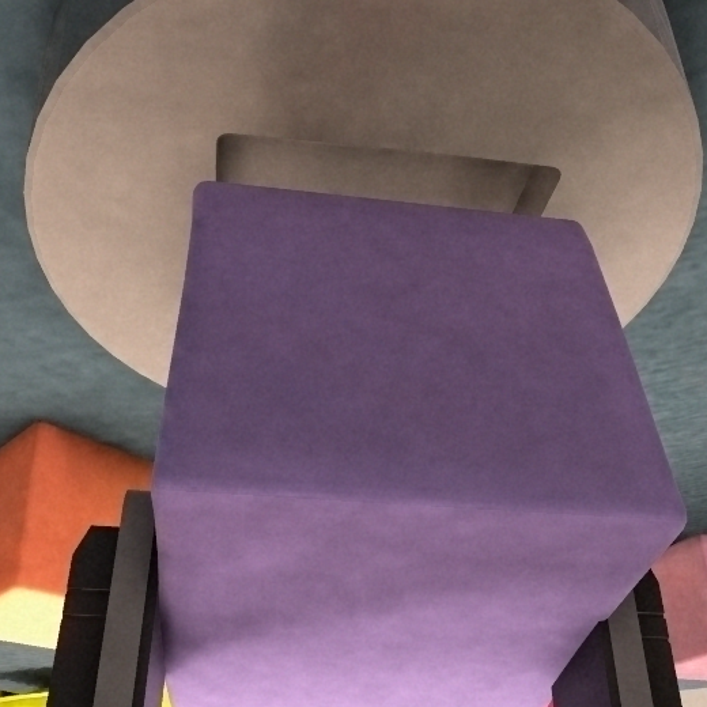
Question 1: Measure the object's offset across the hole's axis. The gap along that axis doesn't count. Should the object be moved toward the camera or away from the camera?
away from the camera
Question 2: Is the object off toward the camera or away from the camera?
toward the camera
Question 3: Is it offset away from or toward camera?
Toward
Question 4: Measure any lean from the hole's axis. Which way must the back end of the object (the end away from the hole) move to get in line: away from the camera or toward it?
Away from the camera
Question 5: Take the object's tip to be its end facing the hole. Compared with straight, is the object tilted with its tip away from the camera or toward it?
It's tilted with its tip away from the camera.
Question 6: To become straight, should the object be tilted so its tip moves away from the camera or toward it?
It should be tilted so its tip moves toward the camera.
